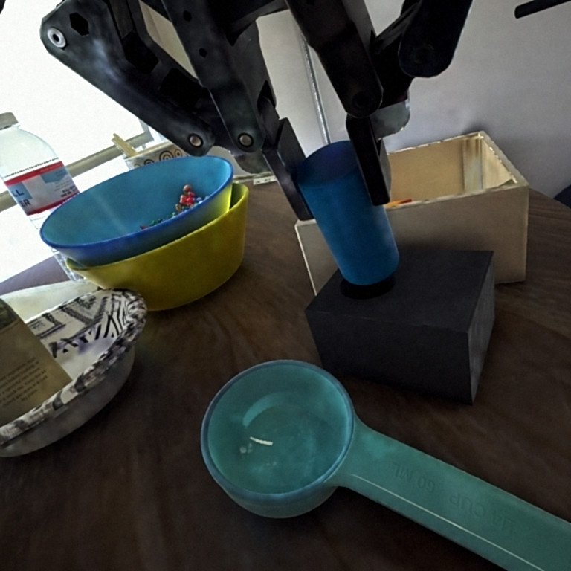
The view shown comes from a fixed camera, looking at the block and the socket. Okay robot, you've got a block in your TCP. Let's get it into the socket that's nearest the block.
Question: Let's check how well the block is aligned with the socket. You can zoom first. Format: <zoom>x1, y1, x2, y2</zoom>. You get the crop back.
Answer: <zoom>220, 100, 480, 360</zoom>
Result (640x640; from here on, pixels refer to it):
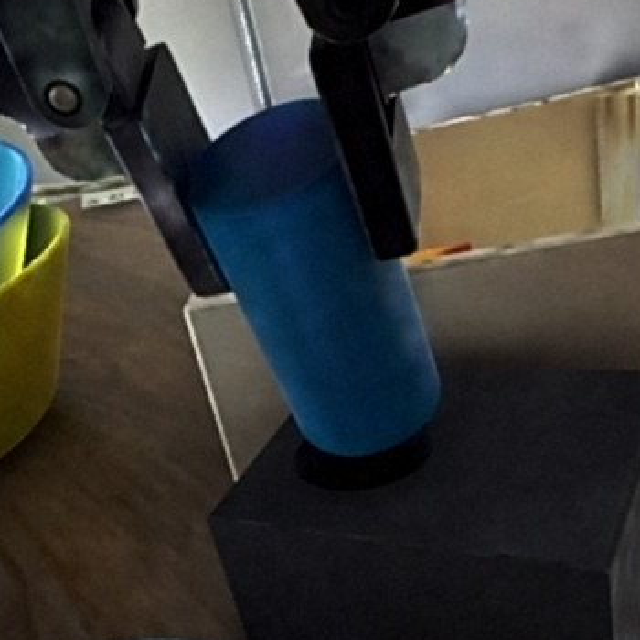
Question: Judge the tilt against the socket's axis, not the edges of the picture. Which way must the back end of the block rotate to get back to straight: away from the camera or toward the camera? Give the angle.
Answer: Away from the camera, 16°
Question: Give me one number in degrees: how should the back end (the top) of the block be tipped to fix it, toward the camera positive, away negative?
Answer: -16°
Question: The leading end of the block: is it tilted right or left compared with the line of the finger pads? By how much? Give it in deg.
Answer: 0°
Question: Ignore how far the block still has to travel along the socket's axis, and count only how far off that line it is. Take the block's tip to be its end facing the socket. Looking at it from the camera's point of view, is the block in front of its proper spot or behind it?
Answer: front
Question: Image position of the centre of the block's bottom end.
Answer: (367, 400)
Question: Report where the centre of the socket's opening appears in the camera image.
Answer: (362, 449)
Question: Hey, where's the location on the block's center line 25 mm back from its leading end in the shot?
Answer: (331, 312)
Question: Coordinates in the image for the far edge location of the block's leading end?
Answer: (354, 353)
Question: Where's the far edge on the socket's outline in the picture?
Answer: (356, 414)
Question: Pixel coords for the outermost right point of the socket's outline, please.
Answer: (434, 434)
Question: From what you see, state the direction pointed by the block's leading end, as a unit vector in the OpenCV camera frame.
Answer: [0.42, 0.61, 0.67]
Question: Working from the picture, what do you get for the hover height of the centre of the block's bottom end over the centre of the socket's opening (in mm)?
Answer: 13.0
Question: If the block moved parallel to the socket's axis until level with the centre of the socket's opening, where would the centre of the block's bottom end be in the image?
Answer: (378, 453)
